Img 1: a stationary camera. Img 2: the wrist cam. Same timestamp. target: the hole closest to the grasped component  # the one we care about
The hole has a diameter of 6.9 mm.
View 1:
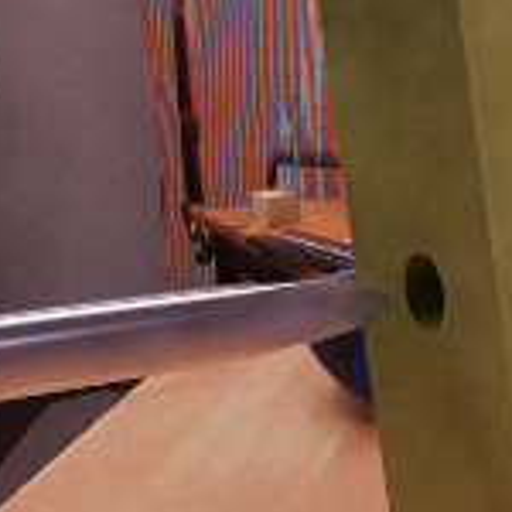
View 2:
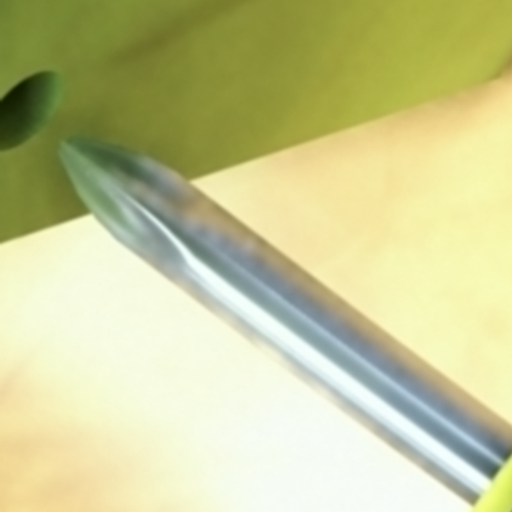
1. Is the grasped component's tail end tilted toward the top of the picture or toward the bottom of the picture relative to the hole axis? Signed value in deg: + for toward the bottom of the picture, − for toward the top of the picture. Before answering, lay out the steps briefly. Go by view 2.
Leading end at [65, 144]
30 mm back along its center line: [415, 408]
If it were straight, that would be at [409, 425]
The difference has a component of 16.7 px toward the top of the picture
At about 14.78 px/mm, that's 16.7 / 14.78 = 1.1 mm
Its tail end leans asin(1.1 / 30) = 2° that way, so its leading end points toward the bottom of the picture
So: -2
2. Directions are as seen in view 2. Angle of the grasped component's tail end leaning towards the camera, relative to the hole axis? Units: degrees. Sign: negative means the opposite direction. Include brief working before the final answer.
If it were straight, the grasped component would be seen about 66° from end-on
It's seen about 62° from end-on
Its tail end leans 66 - 62 = 4° nearer to the camera, so its leading end points further from the camera
So: 4
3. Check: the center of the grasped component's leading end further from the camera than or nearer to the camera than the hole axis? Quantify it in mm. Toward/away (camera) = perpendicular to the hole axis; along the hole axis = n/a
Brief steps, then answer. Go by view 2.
View 2: leading end at [65, 144], hole at [24, 111]
View 1: leading end at [388, 300], hole at [423, 292]
Let g be the gap along the axis, d the offset away from view 2's camera, and s the offset downward in view 2
s ≈ 0.0 mm
In view 2 it looks 3.2 mm out along the axis: 0.9 g + 0.43 d = 3.2
In view 1 it looks 0.2 mm across the axis (down is positive): 0.77 d - 0.64 s = 0.2
Solving: g = 3.4 mm, d = 0.3 mm
So: 0.3 mm further
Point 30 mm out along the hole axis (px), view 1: [71, 351]
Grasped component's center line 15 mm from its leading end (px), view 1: [225, 324]
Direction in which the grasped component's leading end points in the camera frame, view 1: [0.87, -0.11, 0.48]
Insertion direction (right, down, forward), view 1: [0.90, -0.13, 0.42]
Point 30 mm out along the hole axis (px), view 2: [369, 393]
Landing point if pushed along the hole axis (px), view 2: [26, 112]
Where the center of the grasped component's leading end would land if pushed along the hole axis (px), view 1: [423, 295]
